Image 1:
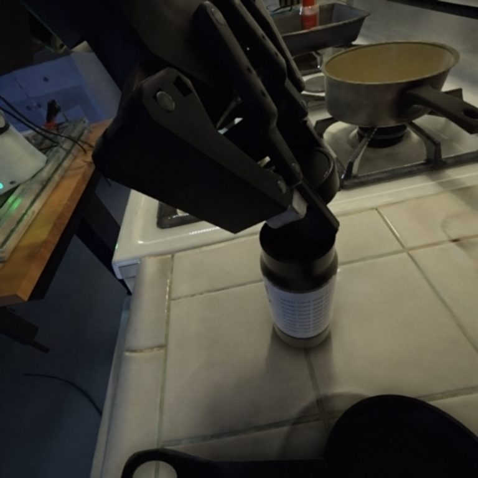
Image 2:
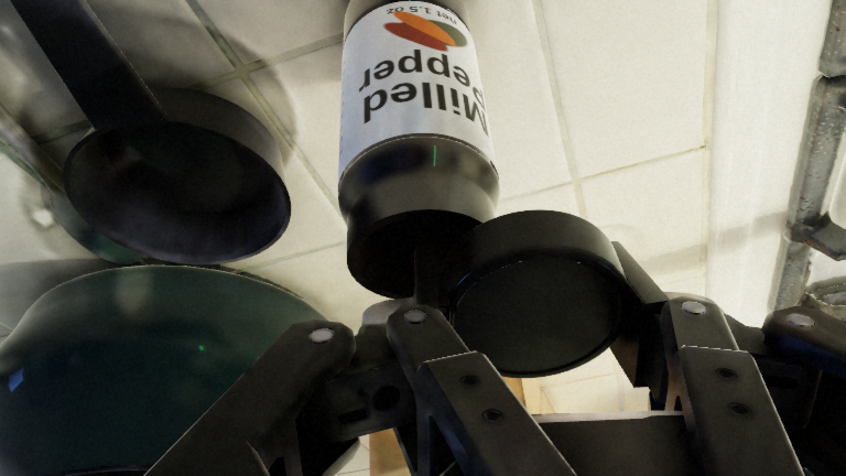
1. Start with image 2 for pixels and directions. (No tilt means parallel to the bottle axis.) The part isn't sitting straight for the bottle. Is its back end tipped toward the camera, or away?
Toward
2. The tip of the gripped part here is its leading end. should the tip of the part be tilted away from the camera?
no
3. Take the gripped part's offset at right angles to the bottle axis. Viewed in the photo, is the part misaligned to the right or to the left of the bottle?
Right
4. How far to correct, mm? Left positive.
25.0 mm
